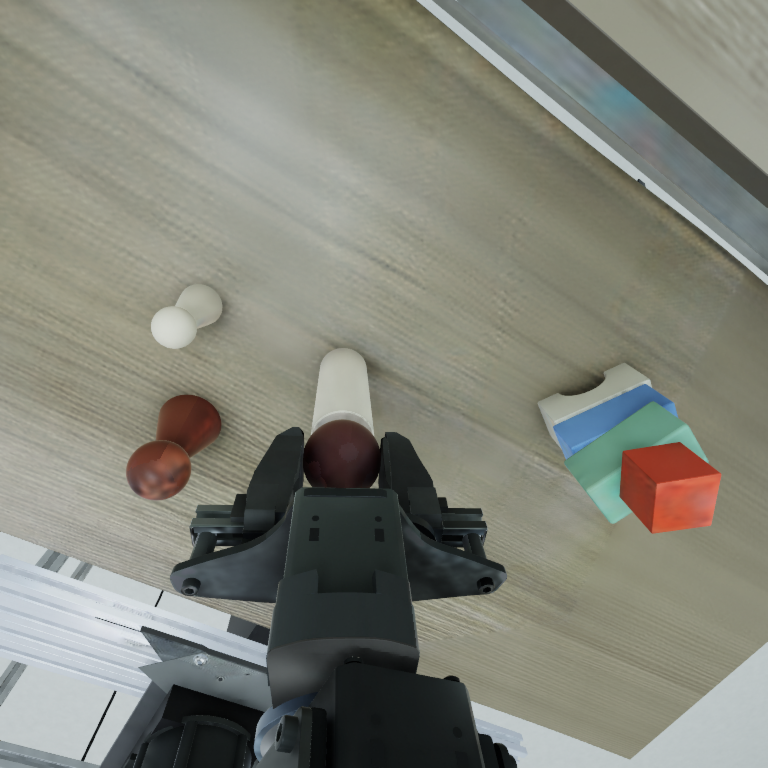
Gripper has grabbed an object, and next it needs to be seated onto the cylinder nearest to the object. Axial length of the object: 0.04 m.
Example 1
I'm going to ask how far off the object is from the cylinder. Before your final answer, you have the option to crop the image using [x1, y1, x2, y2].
[280, 360, 410, 490]
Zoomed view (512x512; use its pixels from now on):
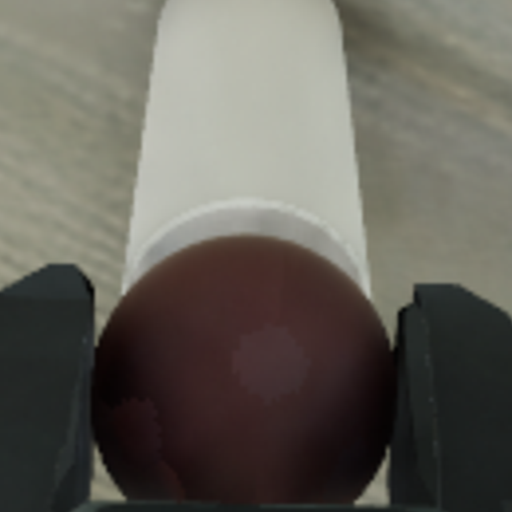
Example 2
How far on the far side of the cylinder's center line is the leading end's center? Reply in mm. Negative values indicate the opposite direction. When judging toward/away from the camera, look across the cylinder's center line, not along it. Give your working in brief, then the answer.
Leading end at (245,348), cylinder at (246,318)
Gap along the axis ≈ 12.5 mm
Pushed straight on, it lands at (246,293)
Its miss has a component of 24.9 px nearer to the camera
Scale that way ≈ 7.6 px/mm
Offset = 24.9 / 7.6 = 3.3 mm
=> -3.3
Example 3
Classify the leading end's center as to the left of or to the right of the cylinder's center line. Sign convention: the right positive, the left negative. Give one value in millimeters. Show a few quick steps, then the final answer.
Leading end at (245,348), cylinder at (246,318)
Gap along the axis ≈ 12.5 mm
Pushed straight on, it lands at (246,293)
Its miss has a component of 0.4 px to the left
Scale that way ≈ 8.66 px/mm
Offset = 0.4 / 8.66 = 0.0 mm
=> 0.0
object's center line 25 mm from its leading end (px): (243,473)
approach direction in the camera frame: [-0.07, -0.38, 0.92]
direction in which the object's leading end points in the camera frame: [-0.07, -0.37, 0.93]
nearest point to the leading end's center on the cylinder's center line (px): (245,374)
